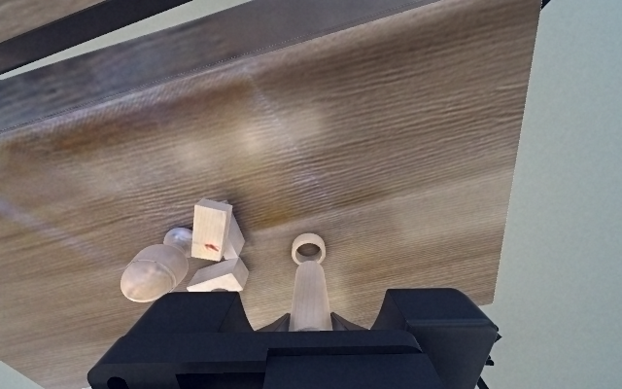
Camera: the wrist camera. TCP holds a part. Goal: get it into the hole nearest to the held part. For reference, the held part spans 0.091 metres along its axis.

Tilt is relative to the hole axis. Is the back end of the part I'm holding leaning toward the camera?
Yes.

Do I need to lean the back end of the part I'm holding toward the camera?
No.

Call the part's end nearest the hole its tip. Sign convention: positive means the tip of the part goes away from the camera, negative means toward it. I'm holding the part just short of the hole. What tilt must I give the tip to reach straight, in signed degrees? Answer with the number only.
-17
